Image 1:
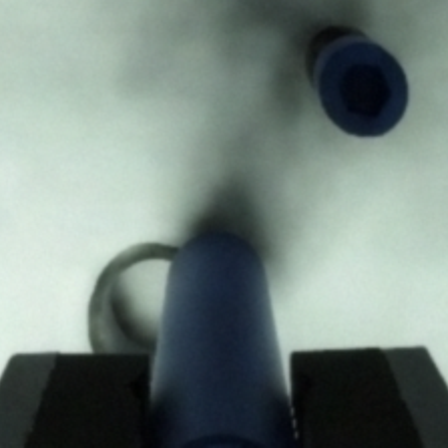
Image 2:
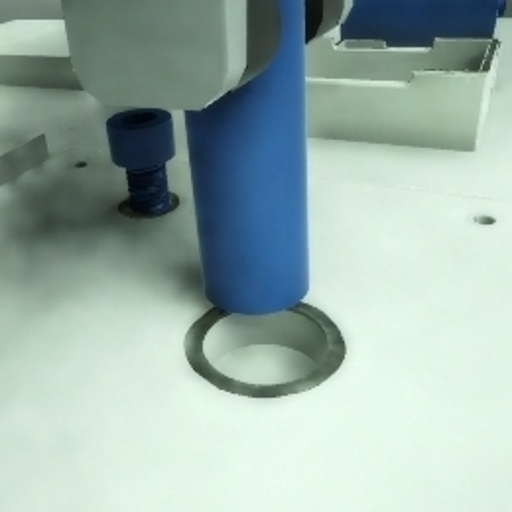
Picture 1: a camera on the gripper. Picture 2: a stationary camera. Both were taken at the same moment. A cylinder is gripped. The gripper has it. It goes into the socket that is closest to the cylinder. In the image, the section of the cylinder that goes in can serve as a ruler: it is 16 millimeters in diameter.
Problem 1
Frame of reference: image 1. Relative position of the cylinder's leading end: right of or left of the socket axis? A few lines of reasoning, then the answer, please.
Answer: Leading end at (216, 286), socket at (155, 319)
Gap along the axis ≈ 1.2 mm
Pushed straight in, it lands at (216, 282)
Its miss has a component of 56.4 px right
Scale that way ≈ 6.29 px/mm
Offset = 56.4 / 6.29 = 9.0 mm
Answer: right
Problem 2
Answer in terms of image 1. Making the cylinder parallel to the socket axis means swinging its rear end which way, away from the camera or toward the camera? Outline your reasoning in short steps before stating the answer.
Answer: Leading end at (216, 286)
30 mm back along its center line: (218, 410)
If it were straight, that would be at (210, 421)
The difference has a component of 12.9 px toward the camera
At about 10.27 px/mm, that's 12.9 / 10.27 = 1.3 mm
Its rear end leans asin(1.3 / 30) = 2° that way, so its leading end points away from the camera
Answer: away
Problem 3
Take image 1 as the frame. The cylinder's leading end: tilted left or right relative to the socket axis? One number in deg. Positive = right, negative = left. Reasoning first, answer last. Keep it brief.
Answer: Leading end at (216, 286)
30 mm back along its center line: (218, 410)
If it were straight, that would be at (210, 421)
The difference has a component of 6.6 px right
At about 8.87 px/mm, that's 6.6 / 8.87 = 0.7 mm
Its rear end leans asin(0.7 / 30) = 1° that way, so its leading end points left
Answer: -1
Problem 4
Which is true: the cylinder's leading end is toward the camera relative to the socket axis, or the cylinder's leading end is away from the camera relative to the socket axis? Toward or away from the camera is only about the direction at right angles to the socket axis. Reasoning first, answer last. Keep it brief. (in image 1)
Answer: Image 1: leading end at (216, 286), socket at (155, 319)
Image 2: leading end at (256, 287), socket at (264, 340)
Let g be the gap along the axis, d the offset away from image 1's camera, and s the offset to the right in image 1
s ≈ 9.0 mm
In image 1 it looks -5.9 mm out along the axis: 0.45 g + 0.89 d - 0.07 s = -5.9
In image 2 it looks 8.0 mm out along the axis: 0.77 g - 0.33 d + 0.55 s = 8.0
Solving: g = 1.2 mm, d = -6.5 mm
Answer: toward
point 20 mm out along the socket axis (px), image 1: (137, 406)
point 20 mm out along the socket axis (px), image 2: (260, 211)
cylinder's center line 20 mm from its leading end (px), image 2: (248, 164)
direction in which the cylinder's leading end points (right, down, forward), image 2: [0.11, 0.89, 0.45]
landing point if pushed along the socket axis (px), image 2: (256, 294)
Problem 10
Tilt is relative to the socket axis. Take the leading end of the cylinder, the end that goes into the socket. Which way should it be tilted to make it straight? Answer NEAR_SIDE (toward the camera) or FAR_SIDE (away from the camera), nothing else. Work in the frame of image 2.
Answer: FAR_SIDE
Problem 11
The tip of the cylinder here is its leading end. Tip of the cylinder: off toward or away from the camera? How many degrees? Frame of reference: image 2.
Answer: Toward, 2°
